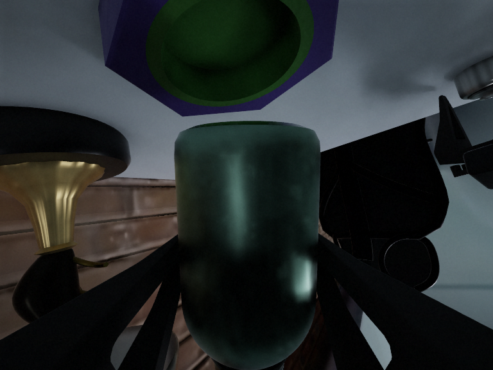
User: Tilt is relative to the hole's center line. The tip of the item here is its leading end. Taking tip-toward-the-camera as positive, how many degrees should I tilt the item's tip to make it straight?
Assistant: -15 degrees
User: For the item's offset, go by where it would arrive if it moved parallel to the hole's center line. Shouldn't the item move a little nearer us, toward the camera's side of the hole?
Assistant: No
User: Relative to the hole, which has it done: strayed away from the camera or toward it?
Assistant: toward
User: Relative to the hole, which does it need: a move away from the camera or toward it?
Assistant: away
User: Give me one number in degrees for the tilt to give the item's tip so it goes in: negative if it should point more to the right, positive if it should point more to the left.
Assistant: +12°
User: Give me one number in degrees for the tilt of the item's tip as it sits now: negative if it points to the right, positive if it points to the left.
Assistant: -12°
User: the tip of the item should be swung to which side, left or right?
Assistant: left
